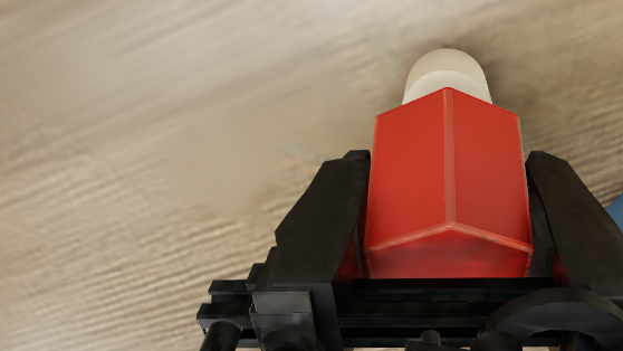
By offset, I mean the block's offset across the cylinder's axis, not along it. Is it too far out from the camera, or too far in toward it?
Too far out from the camera, 2 mm.
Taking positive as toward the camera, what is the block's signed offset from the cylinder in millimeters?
-2 mm
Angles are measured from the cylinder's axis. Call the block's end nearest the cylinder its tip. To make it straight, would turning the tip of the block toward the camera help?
No
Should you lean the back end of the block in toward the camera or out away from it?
toward
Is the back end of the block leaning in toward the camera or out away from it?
away
